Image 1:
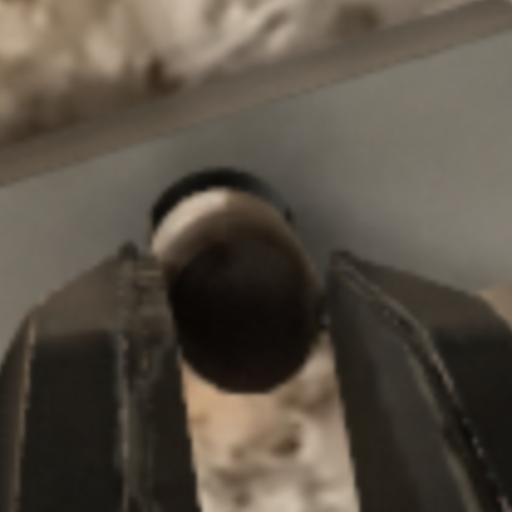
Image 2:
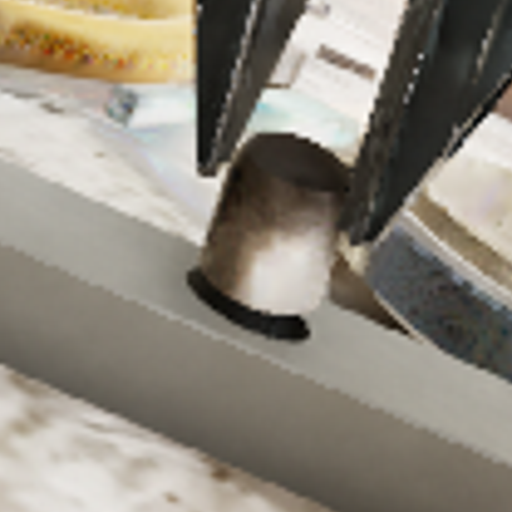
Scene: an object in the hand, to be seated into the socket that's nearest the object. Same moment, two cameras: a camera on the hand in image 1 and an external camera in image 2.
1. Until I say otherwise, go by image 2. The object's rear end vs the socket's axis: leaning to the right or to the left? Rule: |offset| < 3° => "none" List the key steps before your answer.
Leading end at (259, 275)
10 mm back along its center line: (283, 206)
If it were straight, that would be at (292, 205)
The difference has a component of 7.5 px to the left
At about 8.01 px/mm, that's 7.5 / 8.01 = 0.9 mm
Its rear end leans asin(0.9 / 10) = 5° that way, so its leading end points to the right
Final answer: left

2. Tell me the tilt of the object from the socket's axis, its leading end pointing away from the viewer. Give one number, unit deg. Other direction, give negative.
10
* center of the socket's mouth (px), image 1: (222, 244)
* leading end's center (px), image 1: (225, 265)
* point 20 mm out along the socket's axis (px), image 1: (226, 335)
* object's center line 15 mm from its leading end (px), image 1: (239, 309)
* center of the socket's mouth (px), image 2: (247, 302)
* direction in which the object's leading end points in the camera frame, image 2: [-0.29, 0.93, 0.24]
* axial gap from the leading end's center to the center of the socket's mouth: 3.6 mm
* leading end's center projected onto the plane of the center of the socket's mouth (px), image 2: (248, 300)
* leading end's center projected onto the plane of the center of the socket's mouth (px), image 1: (224, 251)
